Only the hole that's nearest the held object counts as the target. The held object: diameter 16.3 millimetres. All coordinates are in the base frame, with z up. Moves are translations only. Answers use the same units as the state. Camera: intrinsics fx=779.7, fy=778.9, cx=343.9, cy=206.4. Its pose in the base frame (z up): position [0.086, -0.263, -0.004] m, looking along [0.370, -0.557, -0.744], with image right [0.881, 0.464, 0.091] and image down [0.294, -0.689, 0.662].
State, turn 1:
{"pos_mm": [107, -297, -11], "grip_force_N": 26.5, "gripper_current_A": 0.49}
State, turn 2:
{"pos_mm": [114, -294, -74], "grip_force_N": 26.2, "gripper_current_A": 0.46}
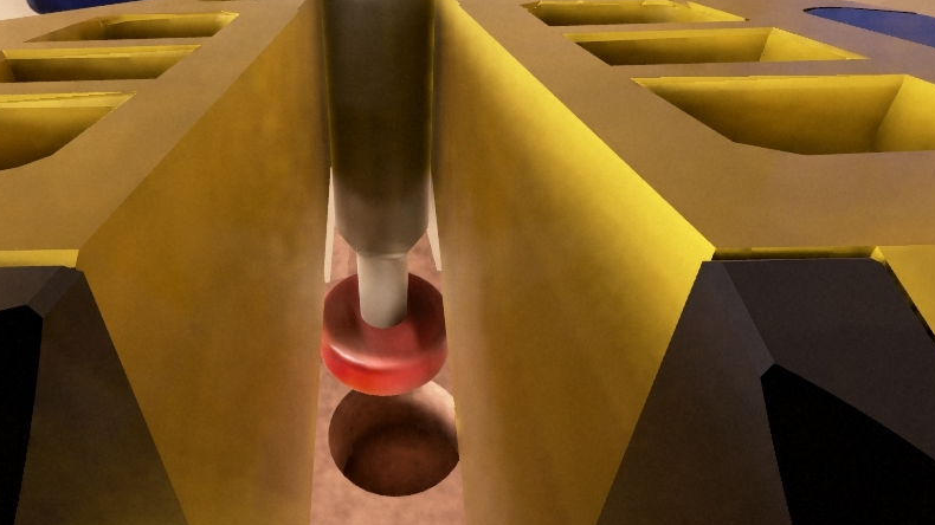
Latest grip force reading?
26.2 N

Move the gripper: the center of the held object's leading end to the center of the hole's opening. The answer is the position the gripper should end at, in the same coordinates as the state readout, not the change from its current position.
[125, -310, -74]
